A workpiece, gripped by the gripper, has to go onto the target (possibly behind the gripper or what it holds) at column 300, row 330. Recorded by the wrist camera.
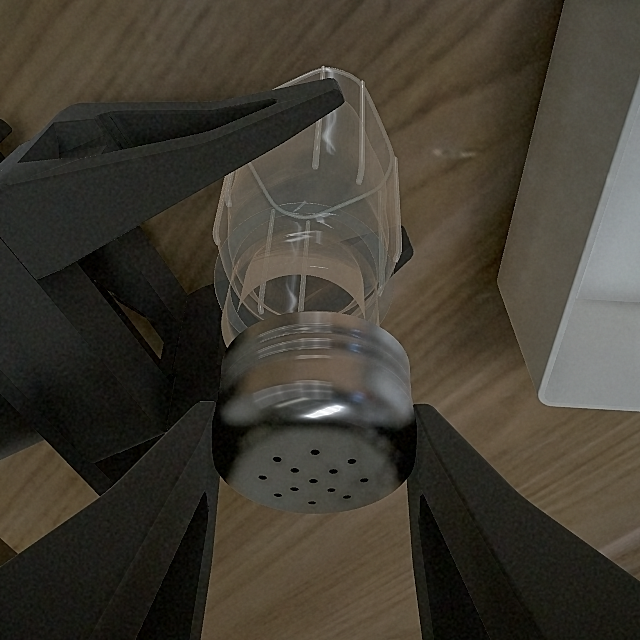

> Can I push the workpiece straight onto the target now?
No. Tilt the workpiece's back end 13° towards the camera, pivoting on its leading end. Shift the workpiece 3.3 mm left and 1.5 mm towards the camera. Then push it straight on.
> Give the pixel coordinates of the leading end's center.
(315, 373)
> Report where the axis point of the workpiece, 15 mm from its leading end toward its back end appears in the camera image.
(314, 446)
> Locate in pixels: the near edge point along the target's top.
(304, 261)
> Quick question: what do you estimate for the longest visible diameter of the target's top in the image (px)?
159
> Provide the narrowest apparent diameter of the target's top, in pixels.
126
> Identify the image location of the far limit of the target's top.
(296, 391)
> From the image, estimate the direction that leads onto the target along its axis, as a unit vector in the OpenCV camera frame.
[0.03, -0.57, 0.82]
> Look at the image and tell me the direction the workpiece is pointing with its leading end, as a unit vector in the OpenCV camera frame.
[0.01, -0.74, 0.67]
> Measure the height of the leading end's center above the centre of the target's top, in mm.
10.7
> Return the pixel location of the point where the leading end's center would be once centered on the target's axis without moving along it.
(297, 365)
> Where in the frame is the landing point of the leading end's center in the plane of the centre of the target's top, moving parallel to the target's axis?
(317, 338)
